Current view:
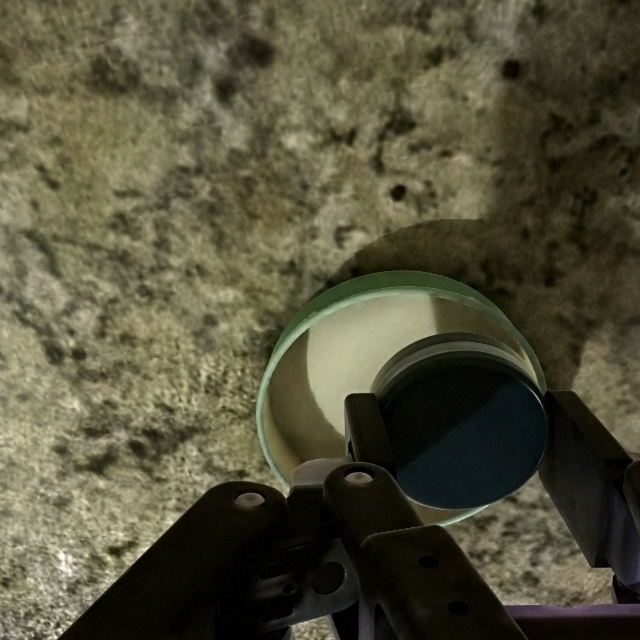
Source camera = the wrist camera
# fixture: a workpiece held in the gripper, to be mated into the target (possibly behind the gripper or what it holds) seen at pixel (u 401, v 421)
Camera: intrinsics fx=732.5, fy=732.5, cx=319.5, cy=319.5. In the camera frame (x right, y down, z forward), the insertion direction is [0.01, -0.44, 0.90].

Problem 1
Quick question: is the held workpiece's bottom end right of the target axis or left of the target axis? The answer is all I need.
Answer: right

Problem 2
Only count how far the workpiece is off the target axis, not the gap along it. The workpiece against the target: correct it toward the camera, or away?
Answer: away

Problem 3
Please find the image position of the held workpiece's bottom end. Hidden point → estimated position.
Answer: (451,407)

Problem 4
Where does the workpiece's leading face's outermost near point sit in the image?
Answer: (436,332)

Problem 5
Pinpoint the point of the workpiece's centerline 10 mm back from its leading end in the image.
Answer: (458,431)

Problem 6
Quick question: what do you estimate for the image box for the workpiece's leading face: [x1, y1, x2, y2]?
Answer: [366, 331, 538, 477]

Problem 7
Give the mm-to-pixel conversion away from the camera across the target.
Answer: 3.3

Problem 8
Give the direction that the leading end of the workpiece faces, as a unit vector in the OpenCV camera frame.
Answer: [0.01, -0.43, 0.90]

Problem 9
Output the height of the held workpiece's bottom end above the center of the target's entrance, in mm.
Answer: 8.6

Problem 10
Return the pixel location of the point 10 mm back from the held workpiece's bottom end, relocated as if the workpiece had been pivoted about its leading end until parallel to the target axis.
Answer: (458,432)
